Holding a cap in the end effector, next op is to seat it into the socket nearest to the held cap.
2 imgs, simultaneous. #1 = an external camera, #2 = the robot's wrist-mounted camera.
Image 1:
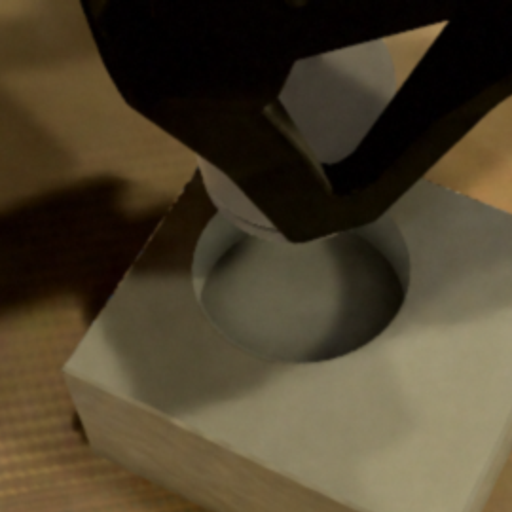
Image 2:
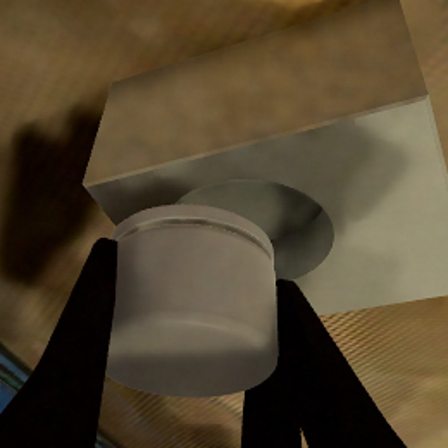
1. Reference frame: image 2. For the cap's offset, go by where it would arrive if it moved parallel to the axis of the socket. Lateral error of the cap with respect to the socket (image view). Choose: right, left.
Left
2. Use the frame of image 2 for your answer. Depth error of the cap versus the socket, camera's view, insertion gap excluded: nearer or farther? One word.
nearer
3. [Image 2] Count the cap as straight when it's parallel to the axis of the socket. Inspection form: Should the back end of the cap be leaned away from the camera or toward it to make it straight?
The back end should be leaned 4.6° toward the camera.
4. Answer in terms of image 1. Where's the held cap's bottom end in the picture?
[297, 159]
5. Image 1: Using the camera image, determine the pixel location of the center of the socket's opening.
[300, 266]
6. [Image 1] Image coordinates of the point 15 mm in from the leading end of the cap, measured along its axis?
[291, 104]
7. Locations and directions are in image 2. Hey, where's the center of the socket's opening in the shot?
[247, 237]
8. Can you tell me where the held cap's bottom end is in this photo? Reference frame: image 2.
[190, 252]
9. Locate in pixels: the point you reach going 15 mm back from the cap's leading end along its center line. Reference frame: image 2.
[185, 328]
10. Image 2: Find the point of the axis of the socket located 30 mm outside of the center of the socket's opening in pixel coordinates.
[243, 377]
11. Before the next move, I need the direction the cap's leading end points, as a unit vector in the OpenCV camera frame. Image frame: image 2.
[0.04, -0.73, 0.68]
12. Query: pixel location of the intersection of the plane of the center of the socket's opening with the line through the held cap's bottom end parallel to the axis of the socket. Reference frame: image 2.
[195, 209]
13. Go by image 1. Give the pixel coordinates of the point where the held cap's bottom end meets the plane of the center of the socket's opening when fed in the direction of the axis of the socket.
[298, 198]
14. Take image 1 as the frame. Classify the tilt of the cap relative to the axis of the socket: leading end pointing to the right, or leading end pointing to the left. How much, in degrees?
Right, 2.7 degrees
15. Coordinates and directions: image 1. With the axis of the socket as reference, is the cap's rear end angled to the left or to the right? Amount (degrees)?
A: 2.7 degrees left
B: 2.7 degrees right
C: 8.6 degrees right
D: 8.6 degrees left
A
